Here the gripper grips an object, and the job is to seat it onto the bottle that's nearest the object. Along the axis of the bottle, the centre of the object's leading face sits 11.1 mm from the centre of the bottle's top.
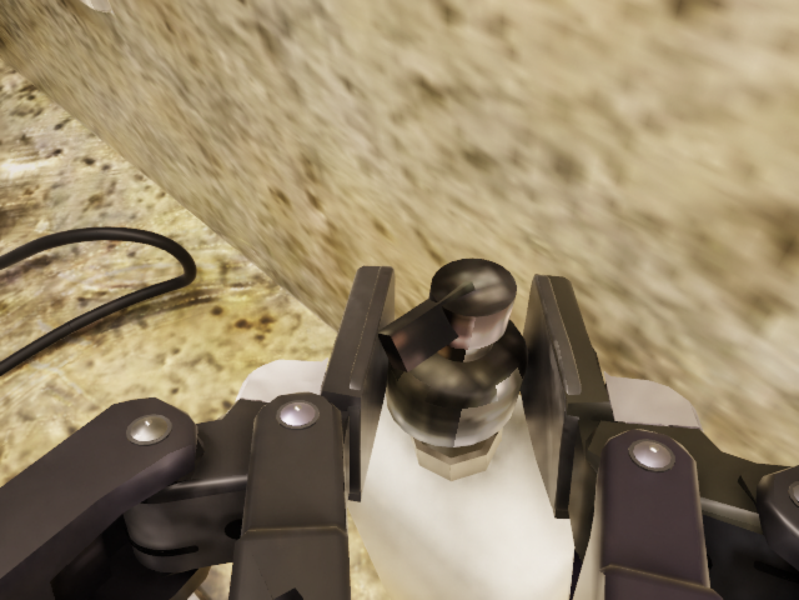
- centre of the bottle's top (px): (454, 419)
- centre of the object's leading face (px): (451, 394)
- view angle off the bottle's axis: 24.9°
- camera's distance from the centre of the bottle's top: 14.9 cm
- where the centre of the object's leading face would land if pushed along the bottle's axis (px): (452, 419)
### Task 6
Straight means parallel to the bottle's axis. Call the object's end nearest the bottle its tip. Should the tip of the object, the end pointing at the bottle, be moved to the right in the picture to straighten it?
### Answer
Yes
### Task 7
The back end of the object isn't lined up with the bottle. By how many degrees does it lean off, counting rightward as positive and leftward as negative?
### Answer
+8.3°
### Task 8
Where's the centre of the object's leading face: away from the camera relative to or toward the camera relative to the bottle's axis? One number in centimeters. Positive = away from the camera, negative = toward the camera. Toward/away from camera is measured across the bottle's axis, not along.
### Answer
0.00
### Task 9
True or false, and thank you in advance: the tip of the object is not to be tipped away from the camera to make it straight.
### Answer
False
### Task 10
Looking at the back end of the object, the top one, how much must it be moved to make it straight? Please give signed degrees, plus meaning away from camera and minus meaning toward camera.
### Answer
-8.8°
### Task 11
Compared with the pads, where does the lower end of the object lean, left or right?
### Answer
left
